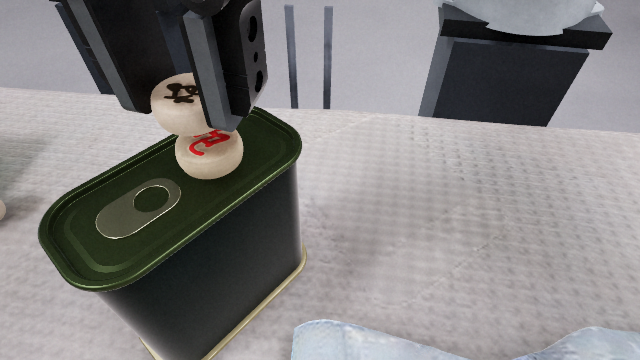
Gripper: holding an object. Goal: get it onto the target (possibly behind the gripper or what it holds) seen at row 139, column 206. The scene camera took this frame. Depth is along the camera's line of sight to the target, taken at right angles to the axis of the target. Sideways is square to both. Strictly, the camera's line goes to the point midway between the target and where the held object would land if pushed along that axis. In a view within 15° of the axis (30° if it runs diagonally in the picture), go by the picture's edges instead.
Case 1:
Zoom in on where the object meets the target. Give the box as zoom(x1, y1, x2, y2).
zoom(160, 80, 300, 220)
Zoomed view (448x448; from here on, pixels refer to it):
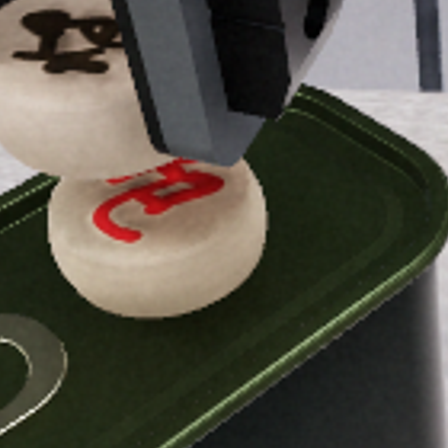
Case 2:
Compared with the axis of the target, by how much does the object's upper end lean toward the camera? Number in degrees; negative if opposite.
0
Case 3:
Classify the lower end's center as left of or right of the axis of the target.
left
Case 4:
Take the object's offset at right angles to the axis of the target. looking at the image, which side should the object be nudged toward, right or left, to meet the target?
right
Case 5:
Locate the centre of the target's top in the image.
[150, 189]
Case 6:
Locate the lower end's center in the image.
[112, 114]
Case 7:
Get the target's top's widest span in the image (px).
209 px
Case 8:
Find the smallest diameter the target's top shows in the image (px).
128 px
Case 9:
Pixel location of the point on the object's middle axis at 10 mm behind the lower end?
[90, 33]
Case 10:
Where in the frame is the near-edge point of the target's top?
[170, 255]
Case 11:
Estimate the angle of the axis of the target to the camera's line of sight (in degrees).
51 deg
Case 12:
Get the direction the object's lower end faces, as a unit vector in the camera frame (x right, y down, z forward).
[-0.03, 0.68, 0.73]
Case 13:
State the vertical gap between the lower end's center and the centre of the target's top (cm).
1.23 cm
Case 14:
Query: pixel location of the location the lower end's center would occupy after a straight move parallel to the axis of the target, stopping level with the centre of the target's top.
[139, 200]
